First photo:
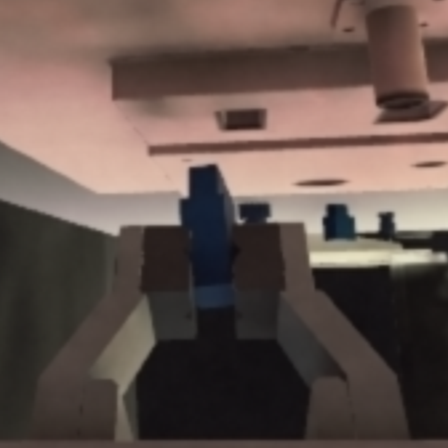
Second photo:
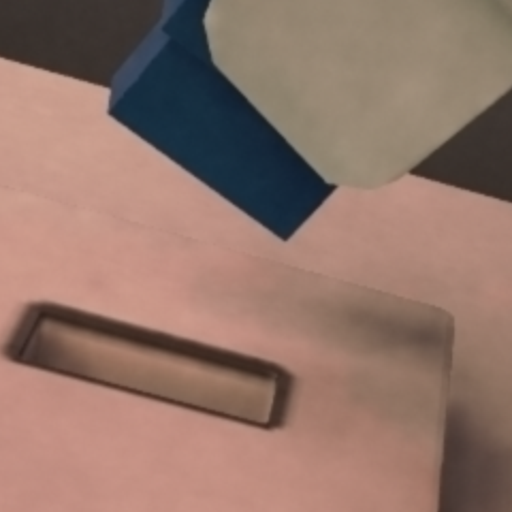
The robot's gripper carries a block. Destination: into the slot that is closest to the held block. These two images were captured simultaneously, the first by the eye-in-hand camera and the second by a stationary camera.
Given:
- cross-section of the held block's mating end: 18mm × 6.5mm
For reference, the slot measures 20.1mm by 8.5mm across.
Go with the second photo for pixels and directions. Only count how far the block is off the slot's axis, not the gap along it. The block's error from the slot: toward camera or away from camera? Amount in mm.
Away from camera, 7 mm.
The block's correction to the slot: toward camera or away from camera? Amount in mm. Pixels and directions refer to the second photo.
Toward camera, 7 mm.
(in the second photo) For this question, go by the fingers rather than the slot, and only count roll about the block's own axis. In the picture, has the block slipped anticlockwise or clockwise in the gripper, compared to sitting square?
anticlockwise
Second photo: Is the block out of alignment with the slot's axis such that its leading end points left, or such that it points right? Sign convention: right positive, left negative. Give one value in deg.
-26
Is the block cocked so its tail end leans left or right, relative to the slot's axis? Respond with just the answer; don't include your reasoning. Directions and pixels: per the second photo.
right
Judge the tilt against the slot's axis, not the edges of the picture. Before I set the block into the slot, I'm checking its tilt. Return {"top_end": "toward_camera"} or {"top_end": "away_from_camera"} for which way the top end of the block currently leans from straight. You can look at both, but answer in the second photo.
{"top_end": "toward_camera"}
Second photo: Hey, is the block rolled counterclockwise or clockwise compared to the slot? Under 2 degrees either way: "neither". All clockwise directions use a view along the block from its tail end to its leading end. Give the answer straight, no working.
counterclockwise
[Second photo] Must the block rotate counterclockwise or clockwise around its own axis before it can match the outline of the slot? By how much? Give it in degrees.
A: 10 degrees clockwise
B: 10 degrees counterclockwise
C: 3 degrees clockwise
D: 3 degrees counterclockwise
A
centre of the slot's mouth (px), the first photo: (242, 120)
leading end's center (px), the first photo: (212, 187)
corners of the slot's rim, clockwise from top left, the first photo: (221, 111), (261, 109), (261, 128), (225, 130)
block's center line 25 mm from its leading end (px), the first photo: (215, 292)
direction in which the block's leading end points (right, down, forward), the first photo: [0.02, -0.75, 0.66]
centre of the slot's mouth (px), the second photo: (152, 365)
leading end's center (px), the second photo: (200, 160)
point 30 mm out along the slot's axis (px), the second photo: (234, 8)
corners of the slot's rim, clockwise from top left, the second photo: (41, 308), (280, 373), (268, 423), (18, 356)
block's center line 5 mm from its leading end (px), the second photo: (239, 116)
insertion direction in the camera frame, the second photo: [-0.26, 0.80, 0.55]
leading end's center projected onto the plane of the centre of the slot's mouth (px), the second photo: (162, 323)
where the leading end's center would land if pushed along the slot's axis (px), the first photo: (210, 122)
